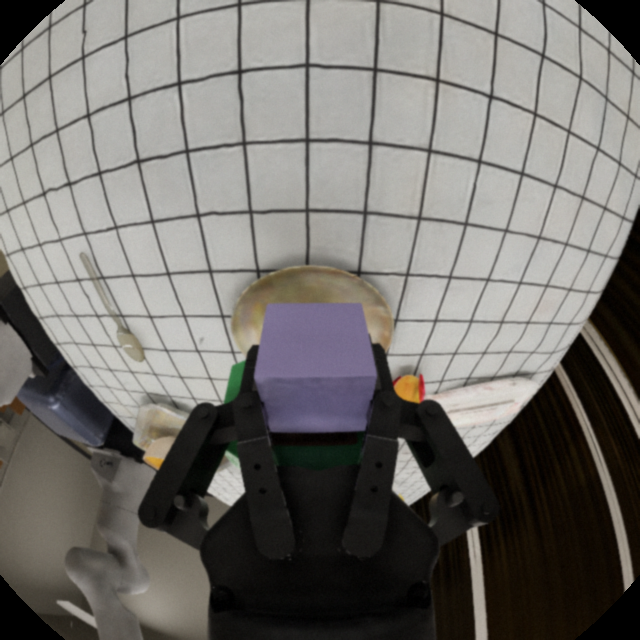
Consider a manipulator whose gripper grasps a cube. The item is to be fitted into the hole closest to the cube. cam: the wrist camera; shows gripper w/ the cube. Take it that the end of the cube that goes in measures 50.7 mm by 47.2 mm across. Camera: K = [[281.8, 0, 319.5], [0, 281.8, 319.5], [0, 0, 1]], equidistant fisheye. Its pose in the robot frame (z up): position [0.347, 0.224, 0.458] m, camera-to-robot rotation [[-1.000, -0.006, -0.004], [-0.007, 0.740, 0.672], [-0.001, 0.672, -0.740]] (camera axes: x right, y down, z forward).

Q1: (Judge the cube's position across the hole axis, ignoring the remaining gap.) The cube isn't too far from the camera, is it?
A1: Yes, it is.
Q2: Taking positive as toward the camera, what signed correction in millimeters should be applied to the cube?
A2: +2 mm
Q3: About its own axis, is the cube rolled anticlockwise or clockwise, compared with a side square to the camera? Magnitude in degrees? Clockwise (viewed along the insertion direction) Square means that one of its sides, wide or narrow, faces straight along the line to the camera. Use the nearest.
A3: anticlockwise, 1 degree
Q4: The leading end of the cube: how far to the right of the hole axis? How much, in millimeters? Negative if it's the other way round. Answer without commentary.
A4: 8
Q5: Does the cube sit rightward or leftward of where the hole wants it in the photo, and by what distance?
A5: Rightward, 8 mm
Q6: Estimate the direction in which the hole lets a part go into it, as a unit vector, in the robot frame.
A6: [0.00, 1.00, 0.00]
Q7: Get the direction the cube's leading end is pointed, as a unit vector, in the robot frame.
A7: [0.00, 1.00, 0.03]
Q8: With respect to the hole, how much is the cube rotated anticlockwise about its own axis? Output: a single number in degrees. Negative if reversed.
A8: 0
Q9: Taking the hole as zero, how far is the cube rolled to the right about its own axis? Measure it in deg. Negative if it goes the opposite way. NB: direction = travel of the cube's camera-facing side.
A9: 0
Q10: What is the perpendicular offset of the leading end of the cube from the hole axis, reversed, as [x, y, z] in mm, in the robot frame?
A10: [7.9, 0.0, 2.3]
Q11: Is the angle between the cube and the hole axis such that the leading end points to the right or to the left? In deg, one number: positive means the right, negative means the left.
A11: 0
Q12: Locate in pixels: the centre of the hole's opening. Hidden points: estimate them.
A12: (303,402)
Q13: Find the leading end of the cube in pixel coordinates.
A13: (317,397)
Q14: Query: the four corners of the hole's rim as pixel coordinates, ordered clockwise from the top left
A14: (262,368), (346,368), (352,440), (253,440)
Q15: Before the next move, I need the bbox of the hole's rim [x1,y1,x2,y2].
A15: [253, 368, 352, 440]
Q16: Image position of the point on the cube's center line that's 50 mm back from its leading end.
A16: (317,333)
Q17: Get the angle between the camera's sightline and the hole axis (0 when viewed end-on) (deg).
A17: 31 degrees
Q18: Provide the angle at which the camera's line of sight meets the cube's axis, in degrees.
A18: 34 degrees
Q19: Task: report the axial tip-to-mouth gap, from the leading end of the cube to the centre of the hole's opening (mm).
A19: 3 mm
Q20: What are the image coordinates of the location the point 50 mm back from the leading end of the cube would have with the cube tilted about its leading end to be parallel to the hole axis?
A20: (317,336)
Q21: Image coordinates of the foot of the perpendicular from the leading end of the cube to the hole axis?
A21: (303,400)
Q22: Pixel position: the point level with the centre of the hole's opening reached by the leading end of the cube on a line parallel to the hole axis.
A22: (317,399)
